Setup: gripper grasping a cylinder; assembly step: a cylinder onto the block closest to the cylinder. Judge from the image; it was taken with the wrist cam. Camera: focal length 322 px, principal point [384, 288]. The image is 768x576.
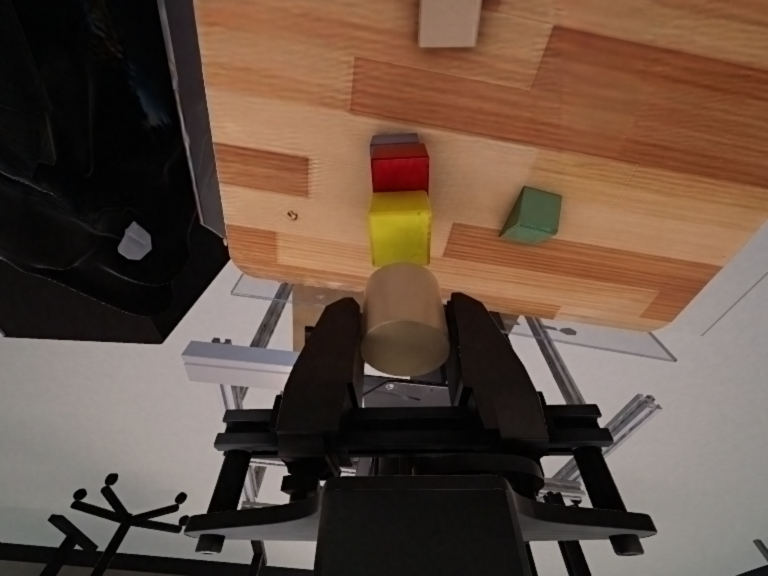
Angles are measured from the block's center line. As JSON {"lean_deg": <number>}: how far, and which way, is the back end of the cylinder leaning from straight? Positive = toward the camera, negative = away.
{"lean_deg": -4}
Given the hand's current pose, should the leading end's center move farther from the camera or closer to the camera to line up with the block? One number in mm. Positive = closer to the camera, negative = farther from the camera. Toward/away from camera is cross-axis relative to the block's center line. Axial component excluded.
2.5
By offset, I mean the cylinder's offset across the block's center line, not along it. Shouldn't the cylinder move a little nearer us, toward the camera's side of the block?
Yes
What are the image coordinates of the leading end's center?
[401, 291]
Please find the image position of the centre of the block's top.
[399, 241]
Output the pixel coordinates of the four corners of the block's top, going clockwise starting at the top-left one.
[366, 214], [430, 211], [429, 266], [372, 268]
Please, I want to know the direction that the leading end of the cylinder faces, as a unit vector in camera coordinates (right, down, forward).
[0.01, -0.65, 0.76]
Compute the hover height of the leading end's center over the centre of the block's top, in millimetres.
36.1 mm
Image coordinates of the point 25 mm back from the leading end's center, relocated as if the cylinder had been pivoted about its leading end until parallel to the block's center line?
[402, 337]
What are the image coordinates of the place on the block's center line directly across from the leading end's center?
[400, 286]
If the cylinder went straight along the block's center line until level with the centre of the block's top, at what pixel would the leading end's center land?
[400, 246]
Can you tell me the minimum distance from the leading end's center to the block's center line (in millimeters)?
2.6 mm
